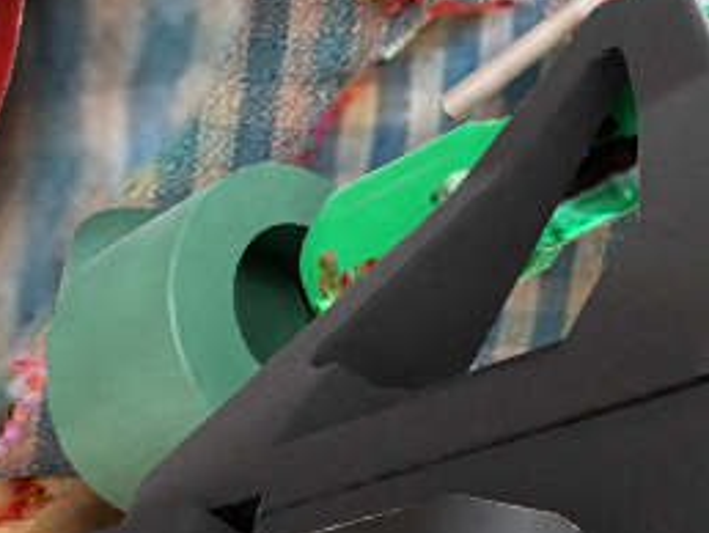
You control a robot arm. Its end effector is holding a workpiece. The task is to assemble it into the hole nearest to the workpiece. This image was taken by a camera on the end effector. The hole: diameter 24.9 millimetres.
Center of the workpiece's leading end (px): (343, 278)
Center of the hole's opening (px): (301, 303)
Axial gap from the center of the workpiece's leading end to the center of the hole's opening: 4.2 mm
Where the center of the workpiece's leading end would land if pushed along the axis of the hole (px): (325, 287)
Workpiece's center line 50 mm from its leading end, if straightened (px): (592, 150)
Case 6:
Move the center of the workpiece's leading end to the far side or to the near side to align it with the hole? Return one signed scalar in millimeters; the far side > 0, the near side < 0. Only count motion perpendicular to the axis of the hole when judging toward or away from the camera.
-5.6
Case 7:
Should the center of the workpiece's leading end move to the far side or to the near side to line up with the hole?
Near side
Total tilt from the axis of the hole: 1.0 degrees
